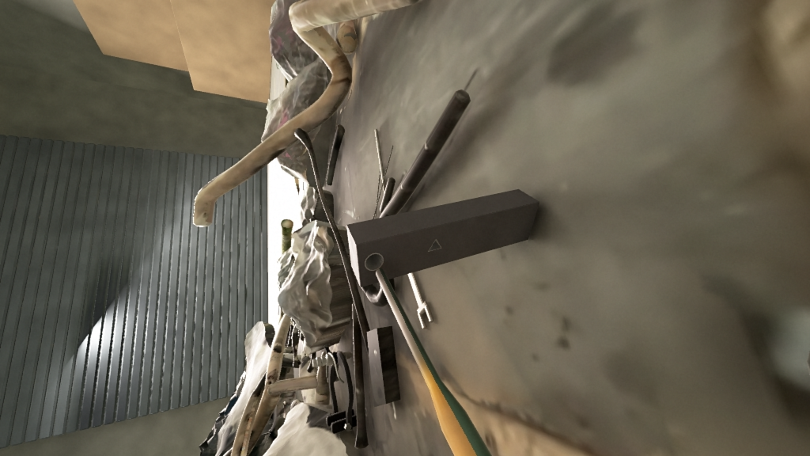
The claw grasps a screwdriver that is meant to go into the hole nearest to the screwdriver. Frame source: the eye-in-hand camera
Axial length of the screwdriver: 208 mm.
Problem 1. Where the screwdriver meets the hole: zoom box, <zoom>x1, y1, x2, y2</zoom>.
<zoom>320, 230, 420, 330</zoom>
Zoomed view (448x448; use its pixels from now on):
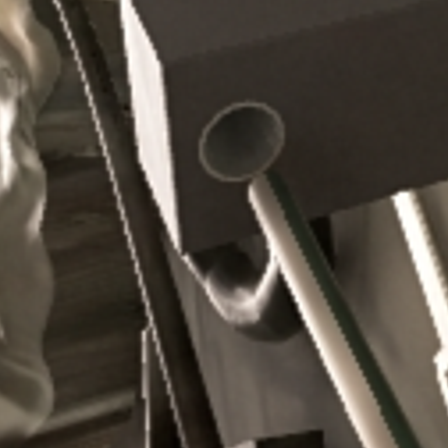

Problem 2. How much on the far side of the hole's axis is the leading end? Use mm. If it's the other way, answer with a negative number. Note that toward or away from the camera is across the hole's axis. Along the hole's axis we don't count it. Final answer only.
4.4

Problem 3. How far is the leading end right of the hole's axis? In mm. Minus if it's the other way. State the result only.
0.1

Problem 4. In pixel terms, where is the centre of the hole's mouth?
(242, 142)

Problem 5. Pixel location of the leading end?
(265, 186)

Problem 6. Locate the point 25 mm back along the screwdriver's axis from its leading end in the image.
(363, 373)

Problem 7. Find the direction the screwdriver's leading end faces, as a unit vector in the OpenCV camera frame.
[-0.40, -0.51, 0.76]

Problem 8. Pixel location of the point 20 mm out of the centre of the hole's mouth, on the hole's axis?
(314, 282)

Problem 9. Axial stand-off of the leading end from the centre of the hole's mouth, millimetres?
2.5 mm

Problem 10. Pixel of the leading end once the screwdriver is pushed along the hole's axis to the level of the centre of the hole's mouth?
(257, 170)

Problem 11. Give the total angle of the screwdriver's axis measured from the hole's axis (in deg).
0 degrees

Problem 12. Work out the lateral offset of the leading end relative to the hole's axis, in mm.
4.4 mm
